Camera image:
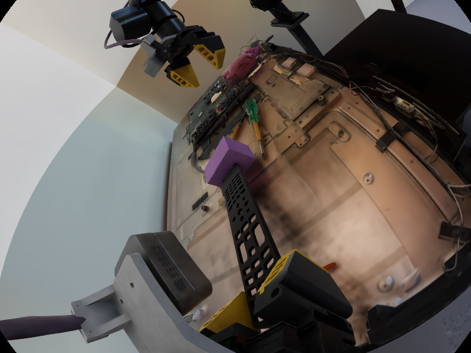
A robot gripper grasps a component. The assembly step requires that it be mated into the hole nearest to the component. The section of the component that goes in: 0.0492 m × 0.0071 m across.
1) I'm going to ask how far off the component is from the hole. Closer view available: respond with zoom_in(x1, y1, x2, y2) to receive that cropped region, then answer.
zoom_in(160, 120, 300, 260)
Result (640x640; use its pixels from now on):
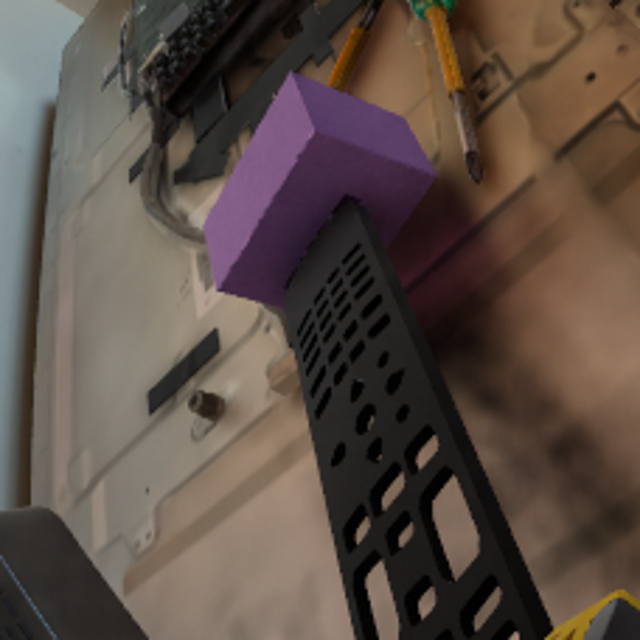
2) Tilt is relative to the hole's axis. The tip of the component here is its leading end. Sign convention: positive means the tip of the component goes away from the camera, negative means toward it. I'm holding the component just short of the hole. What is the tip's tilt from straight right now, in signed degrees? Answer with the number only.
14
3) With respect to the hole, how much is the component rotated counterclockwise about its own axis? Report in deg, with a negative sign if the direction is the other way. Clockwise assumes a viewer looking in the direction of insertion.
-5
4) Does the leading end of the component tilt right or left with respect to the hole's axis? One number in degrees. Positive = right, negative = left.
1
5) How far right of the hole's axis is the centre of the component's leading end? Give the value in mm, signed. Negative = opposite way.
0.0
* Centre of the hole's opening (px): [320, 245]
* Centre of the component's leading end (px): [320, 246]
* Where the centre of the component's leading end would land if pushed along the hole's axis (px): [319, 242]
